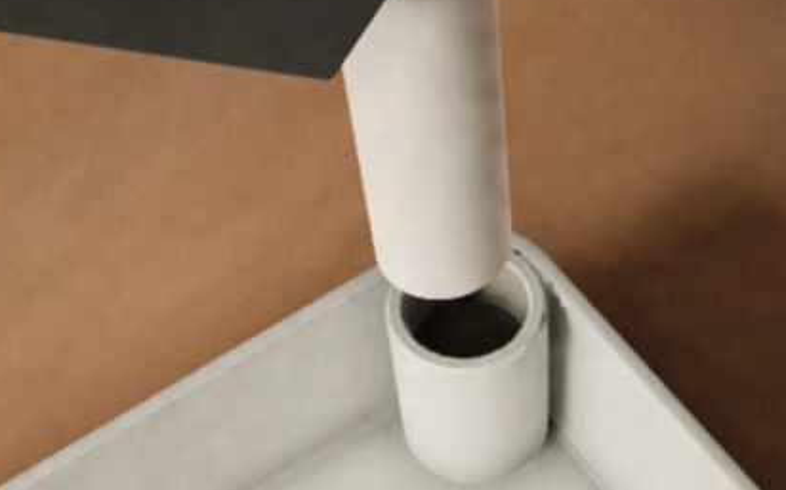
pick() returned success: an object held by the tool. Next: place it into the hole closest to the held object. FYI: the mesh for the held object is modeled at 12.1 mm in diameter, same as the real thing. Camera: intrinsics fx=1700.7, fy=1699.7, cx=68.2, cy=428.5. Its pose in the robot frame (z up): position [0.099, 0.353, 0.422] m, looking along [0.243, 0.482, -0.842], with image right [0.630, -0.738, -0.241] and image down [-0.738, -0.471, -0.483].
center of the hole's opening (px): [465, 304]
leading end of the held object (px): [443, 245]
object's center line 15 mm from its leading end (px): [430, 141]
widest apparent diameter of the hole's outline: 124 px
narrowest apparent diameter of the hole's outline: 101 px
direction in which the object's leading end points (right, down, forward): [0.25, 0.49, 0.83]
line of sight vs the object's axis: 36 degrees
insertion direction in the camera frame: [0.24, 0.48, 0.84]
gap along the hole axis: 18.6 mm
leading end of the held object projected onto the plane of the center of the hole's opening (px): [453, 351]
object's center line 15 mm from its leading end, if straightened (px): [433, 143]
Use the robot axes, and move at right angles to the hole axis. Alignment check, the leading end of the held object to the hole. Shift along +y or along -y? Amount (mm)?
2.2 mm +y
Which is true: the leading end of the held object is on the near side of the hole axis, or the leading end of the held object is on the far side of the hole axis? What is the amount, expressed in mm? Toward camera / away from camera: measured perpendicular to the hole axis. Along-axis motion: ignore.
5.5 mm to the near side
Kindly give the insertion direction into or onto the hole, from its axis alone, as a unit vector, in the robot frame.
[0.00, 0.00, -1.00]
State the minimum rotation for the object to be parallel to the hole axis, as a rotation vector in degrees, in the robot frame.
[1, 0, 0]
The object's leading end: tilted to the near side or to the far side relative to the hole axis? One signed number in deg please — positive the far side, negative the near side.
-1
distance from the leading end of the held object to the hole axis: 5.8 mm
